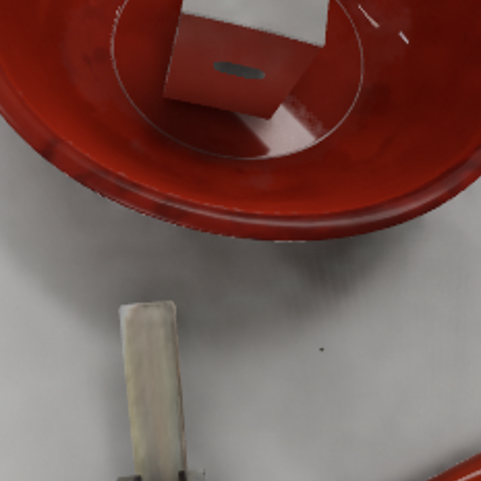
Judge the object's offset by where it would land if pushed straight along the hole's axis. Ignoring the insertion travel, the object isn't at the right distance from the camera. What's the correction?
Move it farther from the camera.
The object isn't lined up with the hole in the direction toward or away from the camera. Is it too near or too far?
Too near
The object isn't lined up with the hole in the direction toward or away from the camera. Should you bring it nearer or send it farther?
Farther
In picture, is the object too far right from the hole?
No
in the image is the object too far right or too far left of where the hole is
too far left
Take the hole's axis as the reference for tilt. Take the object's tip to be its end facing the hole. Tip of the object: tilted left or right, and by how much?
Left by 14°
